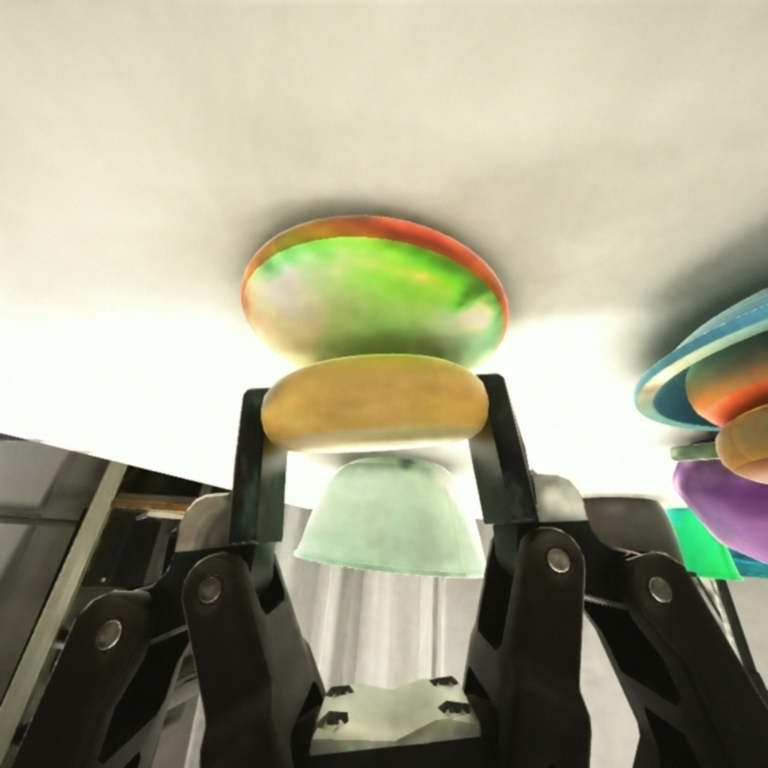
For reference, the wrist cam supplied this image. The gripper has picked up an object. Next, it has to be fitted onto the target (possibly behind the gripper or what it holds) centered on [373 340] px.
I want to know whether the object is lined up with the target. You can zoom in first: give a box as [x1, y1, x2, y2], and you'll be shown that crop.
[160, 70, 610, 520]
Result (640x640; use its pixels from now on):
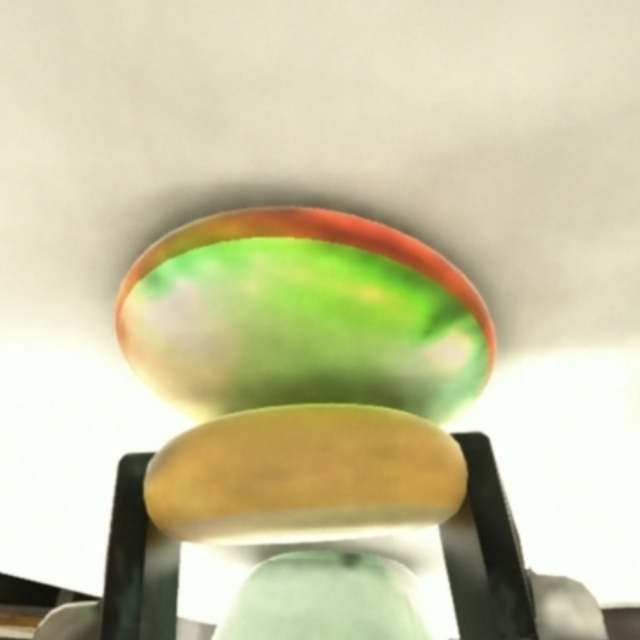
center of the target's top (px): (304, 384)
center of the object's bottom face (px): (306, 443)
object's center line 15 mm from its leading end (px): (310, 515)
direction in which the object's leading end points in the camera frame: [-0.07, -0.97, 0.23]
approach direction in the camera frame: [0.07, -0.90, 0.43]
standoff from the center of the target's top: 10 mm
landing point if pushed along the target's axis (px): (309, 401)
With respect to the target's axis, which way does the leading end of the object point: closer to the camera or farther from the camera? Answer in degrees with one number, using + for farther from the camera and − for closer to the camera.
-12
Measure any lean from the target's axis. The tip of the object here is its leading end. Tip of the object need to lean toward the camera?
No
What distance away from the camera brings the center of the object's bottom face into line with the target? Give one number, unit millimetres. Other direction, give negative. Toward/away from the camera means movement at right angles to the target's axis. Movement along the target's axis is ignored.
-6
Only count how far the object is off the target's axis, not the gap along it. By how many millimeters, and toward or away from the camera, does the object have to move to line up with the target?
6 mm toward the camera.
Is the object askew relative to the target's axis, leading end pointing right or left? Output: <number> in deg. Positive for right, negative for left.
-9
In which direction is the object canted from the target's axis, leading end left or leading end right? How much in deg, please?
left, 9°
